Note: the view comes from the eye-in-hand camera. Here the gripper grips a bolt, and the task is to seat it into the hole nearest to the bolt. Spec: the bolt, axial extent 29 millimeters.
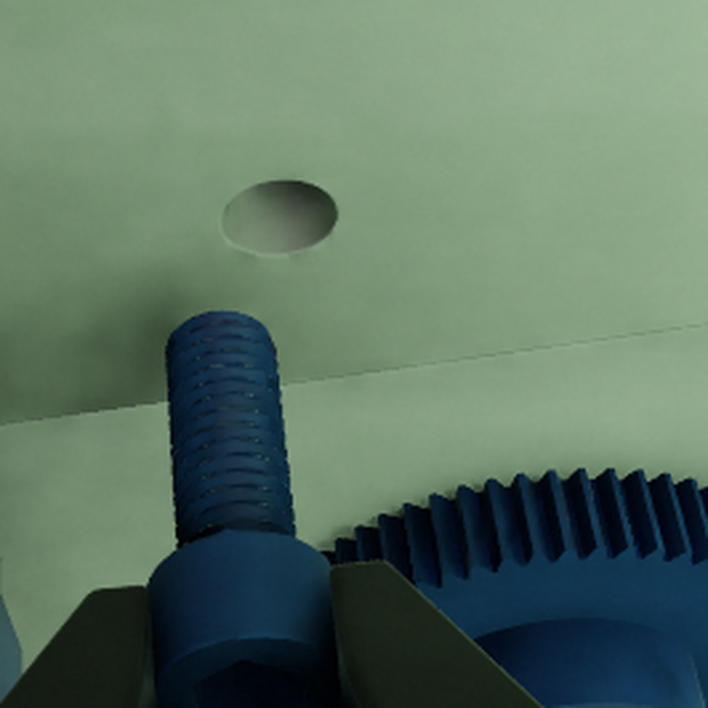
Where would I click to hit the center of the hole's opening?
(279, 220)
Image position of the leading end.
(220, 347)
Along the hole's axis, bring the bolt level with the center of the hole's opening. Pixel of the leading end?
(209, 224)
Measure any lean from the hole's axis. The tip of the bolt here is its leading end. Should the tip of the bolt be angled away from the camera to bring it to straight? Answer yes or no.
no
